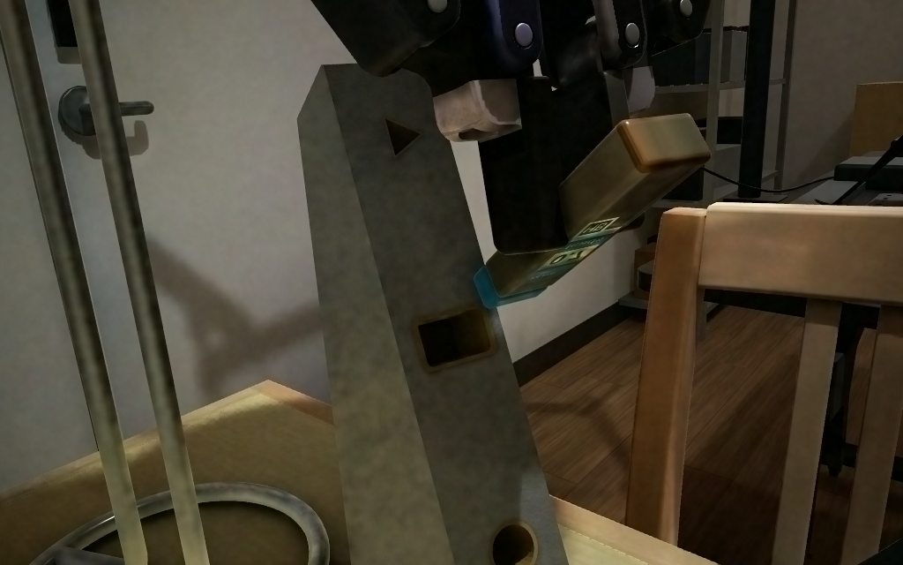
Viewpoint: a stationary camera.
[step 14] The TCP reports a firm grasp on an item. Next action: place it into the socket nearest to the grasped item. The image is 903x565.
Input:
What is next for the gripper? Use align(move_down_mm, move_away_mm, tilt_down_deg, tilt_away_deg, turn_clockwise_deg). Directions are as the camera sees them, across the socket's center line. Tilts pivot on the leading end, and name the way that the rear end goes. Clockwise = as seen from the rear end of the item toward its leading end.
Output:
align(8.6, -12.7, 11, -1, 0)
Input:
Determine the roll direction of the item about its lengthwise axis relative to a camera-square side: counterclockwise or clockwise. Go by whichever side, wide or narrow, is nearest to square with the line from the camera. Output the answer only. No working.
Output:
clockwise
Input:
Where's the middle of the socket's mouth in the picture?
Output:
x=455, y=336
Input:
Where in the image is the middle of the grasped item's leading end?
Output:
x=504, y=287
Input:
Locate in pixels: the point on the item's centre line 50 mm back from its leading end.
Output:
x=600, y=200
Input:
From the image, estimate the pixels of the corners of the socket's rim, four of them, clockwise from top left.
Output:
x=416, y=322, x=480, y=306, x=492, y=350, x=429, y=368
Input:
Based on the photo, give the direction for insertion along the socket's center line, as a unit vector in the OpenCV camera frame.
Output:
[-0.41, 0.20, 0.89]
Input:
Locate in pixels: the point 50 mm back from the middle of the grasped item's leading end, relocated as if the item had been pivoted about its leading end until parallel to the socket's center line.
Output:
x=615, y=242
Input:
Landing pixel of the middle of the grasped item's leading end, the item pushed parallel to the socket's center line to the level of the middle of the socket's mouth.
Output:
x=480, y=296
